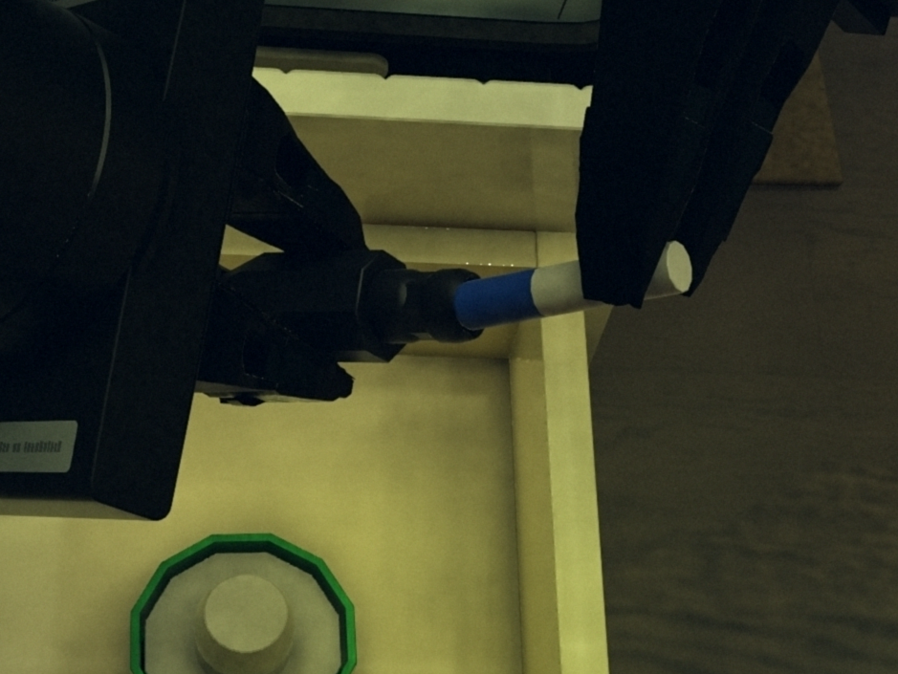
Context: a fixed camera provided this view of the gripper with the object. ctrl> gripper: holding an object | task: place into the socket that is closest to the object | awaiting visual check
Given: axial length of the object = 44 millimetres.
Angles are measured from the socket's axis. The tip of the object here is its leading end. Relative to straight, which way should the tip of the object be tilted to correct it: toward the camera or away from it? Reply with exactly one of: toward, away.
toward

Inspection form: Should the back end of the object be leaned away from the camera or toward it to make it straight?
The back end should be leaned 4° away from the camera.

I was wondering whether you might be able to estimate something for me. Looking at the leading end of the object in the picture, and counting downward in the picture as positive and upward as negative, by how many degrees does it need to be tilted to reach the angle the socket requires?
-9°

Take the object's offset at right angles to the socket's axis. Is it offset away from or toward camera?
Toward

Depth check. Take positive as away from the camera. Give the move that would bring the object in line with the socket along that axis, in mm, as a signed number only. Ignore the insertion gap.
+7
